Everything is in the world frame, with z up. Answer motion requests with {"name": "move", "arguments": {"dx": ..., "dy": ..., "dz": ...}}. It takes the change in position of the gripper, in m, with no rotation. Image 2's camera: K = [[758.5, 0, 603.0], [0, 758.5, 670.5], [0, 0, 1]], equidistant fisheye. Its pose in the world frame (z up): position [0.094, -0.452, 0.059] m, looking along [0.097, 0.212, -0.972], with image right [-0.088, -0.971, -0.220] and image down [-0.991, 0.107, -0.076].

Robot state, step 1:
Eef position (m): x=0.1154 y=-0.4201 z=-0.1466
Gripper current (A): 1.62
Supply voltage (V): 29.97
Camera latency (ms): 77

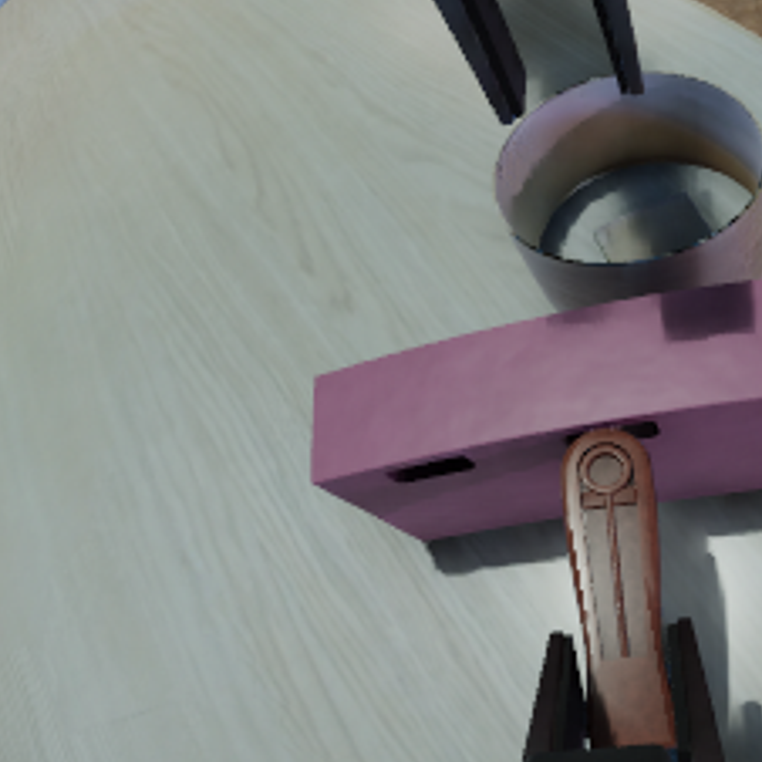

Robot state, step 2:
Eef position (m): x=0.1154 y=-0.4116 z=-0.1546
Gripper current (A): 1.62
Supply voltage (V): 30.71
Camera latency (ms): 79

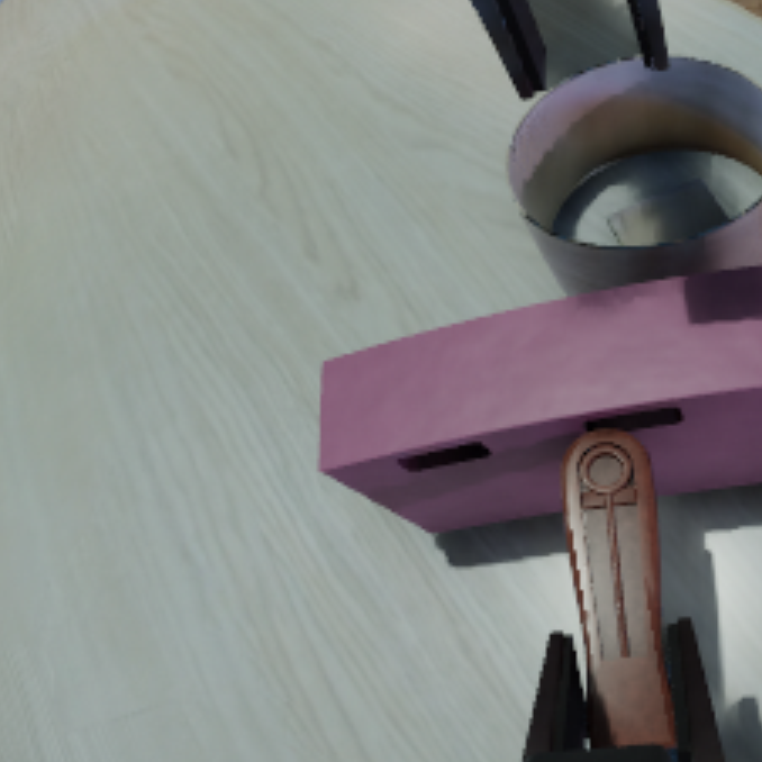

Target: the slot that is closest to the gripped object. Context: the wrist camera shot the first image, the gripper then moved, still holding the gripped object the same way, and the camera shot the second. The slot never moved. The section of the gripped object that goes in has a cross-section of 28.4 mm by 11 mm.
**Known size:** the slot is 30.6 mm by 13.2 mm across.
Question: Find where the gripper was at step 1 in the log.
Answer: x=0.1154 y=-0.4201 z=-0.1466
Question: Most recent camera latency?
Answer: 79 ms
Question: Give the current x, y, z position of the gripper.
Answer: x=0.1154 y=-0.4116 z=-0.1546
